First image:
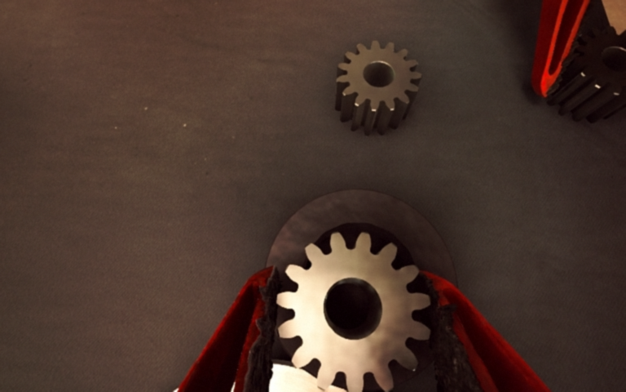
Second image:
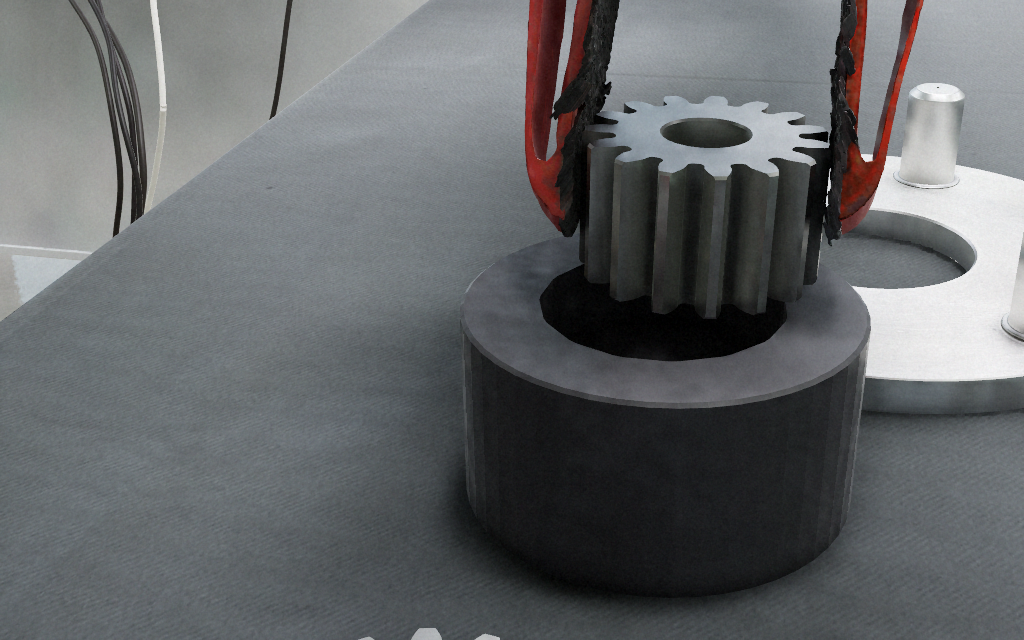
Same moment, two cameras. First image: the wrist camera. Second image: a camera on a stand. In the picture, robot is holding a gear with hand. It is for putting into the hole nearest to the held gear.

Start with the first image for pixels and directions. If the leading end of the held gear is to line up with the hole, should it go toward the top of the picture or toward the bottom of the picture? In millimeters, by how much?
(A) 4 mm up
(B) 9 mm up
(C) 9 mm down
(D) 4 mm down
B

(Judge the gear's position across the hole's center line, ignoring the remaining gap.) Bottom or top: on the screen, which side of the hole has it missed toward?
bottom

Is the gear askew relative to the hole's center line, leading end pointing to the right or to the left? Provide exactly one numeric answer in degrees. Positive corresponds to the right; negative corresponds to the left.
1

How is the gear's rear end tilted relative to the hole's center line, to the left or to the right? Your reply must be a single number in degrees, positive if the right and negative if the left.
-1

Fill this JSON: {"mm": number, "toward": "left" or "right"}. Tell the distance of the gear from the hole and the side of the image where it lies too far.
{"mm": 5, "toward": "left"}

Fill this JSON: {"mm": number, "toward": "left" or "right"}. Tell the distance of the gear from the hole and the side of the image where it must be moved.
{"mm": 5, "toward": "right"}

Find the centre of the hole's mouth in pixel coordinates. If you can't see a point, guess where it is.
(359, 280)

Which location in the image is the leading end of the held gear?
(347, 305)

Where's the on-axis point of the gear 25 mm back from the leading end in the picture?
(352, 307)

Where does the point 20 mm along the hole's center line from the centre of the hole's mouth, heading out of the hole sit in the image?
(366, 277)

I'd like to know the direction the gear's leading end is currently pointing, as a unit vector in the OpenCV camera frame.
[0.05, 0.32, 0.95]

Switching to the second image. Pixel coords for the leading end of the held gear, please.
(696, 265)

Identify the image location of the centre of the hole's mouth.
(662, 302)

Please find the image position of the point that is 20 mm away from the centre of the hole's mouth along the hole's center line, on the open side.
(666, 196)

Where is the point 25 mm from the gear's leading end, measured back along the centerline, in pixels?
(706, 133)

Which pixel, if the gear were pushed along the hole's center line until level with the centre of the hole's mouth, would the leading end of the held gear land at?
(695, 284)

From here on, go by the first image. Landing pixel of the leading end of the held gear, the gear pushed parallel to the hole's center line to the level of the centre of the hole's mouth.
(346, 305)

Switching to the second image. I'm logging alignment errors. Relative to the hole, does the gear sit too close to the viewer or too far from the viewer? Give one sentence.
It sits too far from the viewer.

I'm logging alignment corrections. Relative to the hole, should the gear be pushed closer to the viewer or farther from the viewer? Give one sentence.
It should be pushed closer to the viewer.
